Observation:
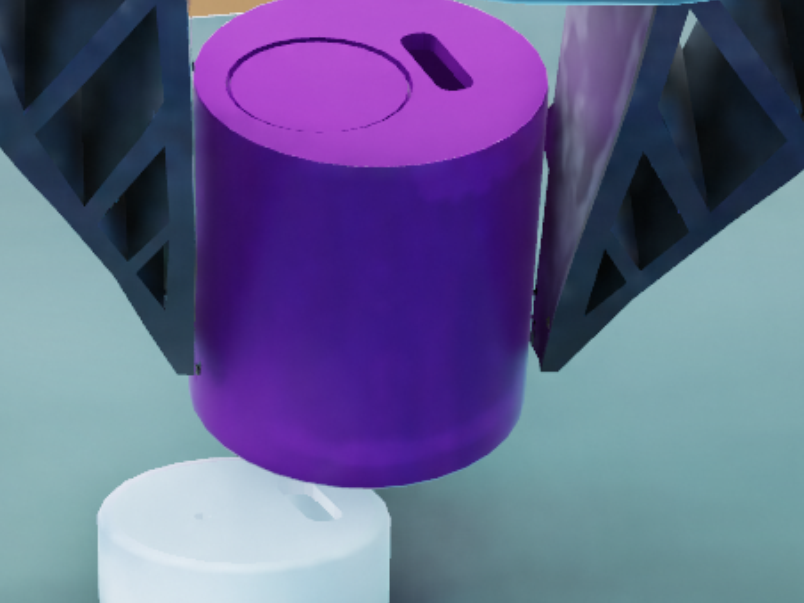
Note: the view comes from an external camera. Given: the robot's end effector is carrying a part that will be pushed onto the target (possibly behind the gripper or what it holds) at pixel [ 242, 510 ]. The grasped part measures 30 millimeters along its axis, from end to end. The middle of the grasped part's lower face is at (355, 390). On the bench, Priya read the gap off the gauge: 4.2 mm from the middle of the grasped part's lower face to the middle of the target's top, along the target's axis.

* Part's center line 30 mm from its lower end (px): (369, 74)
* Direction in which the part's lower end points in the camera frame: [0.04, 0.82, 0.58]
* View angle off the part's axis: 55 deg
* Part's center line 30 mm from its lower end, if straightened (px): (359, 36)
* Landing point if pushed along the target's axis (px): (355, 437)
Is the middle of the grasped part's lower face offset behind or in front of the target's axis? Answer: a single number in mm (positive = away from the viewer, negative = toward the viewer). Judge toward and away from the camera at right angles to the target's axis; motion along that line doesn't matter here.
15
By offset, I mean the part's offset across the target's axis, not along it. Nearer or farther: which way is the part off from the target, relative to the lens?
Farther
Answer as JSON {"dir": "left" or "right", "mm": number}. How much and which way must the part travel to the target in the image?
{"dir": "left", "mm": 9}
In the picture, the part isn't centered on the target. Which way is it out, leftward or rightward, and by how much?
Rightward, 9 mm
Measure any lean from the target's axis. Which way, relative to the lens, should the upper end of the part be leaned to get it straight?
Away from the lens
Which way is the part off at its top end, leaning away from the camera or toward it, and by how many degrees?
Toward the camera, 14°
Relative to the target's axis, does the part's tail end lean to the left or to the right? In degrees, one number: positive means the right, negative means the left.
1
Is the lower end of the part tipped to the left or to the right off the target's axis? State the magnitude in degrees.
Left, 1 deg
